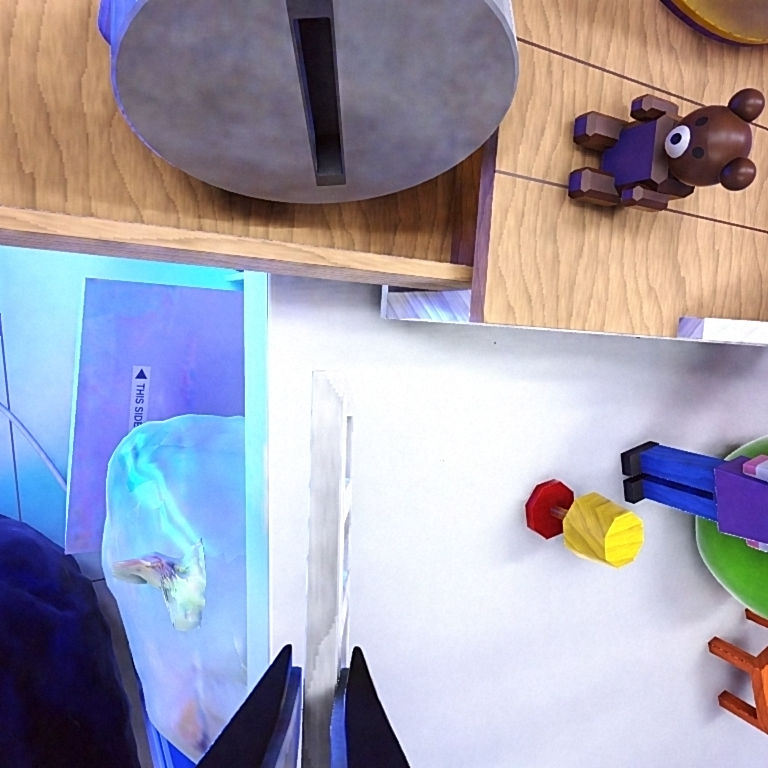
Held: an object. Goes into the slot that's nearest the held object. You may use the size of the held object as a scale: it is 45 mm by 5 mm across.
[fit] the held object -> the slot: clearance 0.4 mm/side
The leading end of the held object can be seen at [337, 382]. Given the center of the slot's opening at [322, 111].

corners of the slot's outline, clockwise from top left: [292, 18], [330, 16], [342, 174], [317, 176]
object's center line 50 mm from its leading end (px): [330, 651]
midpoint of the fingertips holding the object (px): [324, 664]
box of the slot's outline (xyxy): [292, 16, 342, 176]
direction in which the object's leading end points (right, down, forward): [0.02, -1.00, 0.08]
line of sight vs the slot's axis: 55.0°
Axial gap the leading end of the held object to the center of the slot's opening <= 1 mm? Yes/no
no
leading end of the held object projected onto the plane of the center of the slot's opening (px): [320, 145]
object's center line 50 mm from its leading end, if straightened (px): [356, 659]
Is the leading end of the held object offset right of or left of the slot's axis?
left
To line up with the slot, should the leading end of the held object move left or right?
right
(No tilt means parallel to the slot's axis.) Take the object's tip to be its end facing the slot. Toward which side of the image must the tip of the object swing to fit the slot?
Left
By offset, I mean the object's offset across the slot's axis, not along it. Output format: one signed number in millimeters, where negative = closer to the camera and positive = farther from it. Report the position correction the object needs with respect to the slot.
-11
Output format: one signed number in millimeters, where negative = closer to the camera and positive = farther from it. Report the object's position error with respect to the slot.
11
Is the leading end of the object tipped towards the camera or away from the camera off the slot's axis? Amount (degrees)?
towards, 6.4°
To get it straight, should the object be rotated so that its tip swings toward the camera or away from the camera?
Away from the camera
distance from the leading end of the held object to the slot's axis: 11 mm
